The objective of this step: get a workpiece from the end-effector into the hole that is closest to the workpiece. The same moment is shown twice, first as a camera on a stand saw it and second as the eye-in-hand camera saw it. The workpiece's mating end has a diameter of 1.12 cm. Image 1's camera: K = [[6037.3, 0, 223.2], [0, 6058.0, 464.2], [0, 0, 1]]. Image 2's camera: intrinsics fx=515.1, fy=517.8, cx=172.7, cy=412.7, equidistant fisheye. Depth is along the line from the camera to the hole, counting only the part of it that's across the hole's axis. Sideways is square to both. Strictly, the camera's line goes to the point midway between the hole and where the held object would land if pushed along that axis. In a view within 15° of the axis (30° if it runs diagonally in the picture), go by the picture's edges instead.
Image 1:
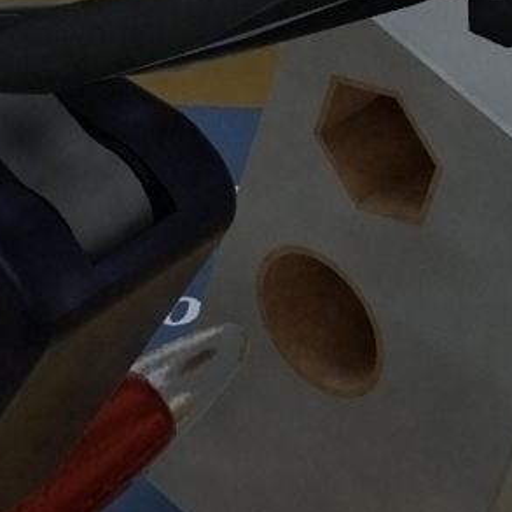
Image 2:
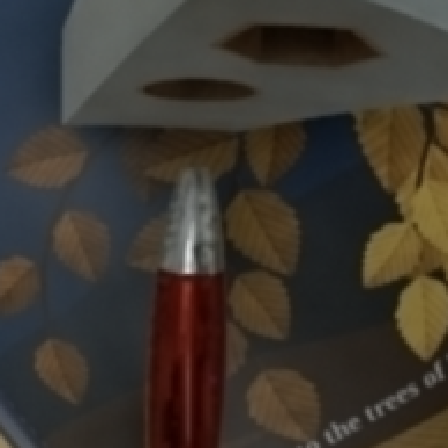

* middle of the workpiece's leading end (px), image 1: (239, 336)
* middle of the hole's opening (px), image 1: (319, 321)
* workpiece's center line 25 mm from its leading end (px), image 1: (78, 456)
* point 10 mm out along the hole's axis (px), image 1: (258, 363)
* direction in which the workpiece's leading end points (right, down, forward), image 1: [0.69, -0.52, 0.50]
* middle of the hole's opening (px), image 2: (198, 90)
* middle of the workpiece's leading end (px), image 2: (195, 166)
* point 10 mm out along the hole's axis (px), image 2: (198, 153)
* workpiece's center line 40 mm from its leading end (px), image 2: (184, 413)
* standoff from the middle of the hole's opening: 12.3 mm
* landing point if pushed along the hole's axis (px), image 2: (196, 84)
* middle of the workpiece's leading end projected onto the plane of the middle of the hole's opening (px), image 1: (314, 285)
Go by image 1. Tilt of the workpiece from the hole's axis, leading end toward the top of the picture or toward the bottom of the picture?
up
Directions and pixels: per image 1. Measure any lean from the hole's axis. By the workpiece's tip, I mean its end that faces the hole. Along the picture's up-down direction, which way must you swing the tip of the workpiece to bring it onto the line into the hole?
Downward
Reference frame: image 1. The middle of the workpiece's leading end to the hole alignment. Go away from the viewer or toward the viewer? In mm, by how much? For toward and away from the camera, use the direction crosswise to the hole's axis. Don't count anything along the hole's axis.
away, 3.0 mm
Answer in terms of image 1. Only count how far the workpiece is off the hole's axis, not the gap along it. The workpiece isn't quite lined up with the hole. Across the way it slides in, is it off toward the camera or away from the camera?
toward
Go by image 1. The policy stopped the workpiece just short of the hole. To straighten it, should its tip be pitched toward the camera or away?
Its tip should be pitched away from the camera.
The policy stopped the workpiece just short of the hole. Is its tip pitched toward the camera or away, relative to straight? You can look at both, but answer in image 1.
Its tip is pitched toward the camera.
